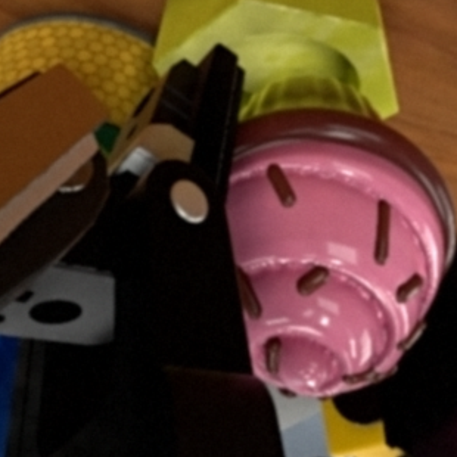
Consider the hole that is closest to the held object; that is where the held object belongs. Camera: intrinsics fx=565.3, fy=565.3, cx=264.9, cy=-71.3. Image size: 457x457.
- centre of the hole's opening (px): (278, 89)
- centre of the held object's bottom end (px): (309, 134)
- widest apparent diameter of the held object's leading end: 147 px
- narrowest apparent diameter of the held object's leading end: 119 px
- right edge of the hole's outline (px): (361, 90)
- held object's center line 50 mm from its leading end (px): (314, 368)
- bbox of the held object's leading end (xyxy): [237, 72, 383, 191]
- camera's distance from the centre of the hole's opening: 14.5 cm
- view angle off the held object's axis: 39 degrees
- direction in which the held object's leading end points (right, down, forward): [0.06, -0.33, 0.94]
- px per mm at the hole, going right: 4.1
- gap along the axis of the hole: 1.26 cm
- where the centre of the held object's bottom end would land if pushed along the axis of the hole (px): (308, 88)
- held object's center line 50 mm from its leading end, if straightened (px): (318, 418)

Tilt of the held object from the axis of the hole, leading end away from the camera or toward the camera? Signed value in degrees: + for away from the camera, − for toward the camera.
+17

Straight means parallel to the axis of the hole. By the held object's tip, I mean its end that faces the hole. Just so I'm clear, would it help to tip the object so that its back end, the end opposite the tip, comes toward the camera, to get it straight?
No
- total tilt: 17 degrees
